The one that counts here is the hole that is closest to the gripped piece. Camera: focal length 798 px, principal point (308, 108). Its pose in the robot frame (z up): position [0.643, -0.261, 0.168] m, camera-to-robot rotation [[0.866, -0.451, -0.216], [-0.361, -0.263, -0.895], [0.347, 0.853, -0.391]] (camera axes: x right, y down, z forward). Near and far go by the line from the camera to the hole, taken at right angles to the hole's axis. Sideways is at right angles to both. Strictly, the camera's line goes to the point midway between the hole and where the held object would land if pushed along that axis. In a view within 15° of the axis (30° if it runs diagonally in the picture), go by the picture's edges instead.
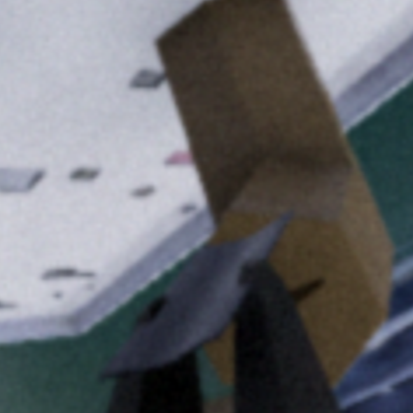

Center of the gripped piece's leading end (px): (247, 234)
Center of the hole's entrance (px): (278, 306)
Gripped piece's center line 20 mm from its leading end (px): (199, 305)
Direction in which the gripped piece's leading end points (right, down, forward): [0.20, -0.26, 0.95]
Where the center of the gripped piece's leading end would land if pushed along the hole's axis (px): (259, 213)

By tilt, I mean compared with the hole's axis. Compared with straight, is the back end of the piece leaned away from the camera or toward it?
Away from the camera

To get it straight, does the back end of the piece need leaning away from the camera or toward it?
Toward the camera

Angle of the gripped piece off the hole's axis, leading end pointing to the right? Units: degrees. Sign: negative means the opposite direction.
2

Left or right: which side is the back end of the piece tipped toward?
Left

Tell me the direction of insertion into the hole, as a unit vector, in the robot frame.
[0.00, -0.86, -0.51]

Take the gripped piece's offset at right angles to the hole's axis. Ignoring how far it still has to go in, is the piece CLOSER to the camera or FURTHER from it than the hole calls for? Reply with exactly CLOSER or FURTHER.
CLOSER

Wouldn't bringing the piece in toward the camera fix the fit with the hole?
No

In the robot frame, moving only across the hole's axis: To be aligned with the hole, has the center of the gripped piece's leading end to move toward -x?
Yes

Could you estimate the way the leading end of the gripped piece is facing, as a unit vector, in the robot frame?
[0.08, -0.85, -0.52]
